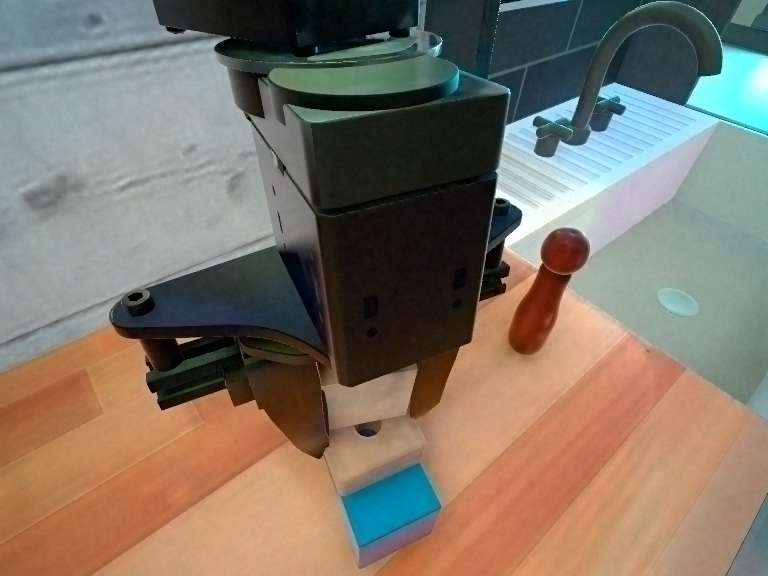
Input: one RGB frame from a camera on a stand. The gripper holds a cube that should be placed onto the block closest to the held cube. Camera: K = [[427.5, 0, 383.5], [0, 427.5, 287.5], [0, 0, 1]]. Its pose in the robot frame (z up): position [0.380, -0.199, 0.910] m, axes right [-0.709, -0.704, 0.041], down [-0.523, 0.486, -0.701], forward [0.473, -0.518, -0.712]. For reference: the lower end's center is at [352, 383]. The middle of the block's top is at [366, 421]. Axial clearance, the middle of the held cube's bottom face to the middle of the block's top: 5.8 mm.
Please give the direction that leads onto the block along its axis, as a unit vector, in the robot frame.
[0.00, 0.00, -1.00]

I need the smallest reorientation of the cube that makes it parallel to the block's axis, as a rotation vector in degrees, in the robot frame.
[1, 4, 0]

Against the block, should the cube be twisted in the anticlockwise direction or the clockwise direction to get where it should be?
anticlockwise

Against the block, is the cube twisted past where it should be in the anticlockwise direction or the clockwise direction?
clockwise

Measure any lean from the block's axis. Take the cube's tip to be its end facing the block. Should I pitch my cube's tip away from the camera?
No.

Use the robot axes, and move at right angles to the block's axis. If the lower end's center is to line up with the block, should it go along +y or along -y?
+y

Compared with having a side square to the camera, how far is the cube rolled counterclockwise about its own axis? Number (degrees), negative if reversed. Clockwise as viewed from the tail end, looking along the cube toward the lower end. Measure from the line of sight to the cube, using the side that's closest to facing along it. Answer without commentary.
13

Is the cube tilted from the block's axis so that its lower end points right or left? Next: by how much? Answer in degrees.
Left, 2°

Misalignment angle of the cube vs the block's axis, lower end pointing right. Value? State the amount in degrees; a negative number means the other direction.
-2

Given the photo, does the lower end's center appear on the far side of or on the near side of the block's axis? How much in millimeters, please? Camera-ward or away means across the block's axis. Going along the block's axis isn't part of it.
Far side, 10.8 mm

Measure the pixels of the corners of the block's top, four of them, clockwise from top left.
[308, 400], [389, 370], [429, 443], [338, 483]

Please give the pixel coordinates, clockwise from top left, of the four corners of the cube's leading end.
[302, 354], [385, 340], [406, 414], [313, 433]

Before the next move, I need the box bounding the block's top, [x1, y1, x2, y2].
[308, 370, 429, 483]

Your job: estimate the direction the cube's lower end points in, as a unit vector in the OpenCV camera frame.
[-0.07, 0.65, 0.75]

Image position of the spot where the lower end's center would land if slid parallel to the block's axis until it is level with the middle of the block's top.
[352, 392]
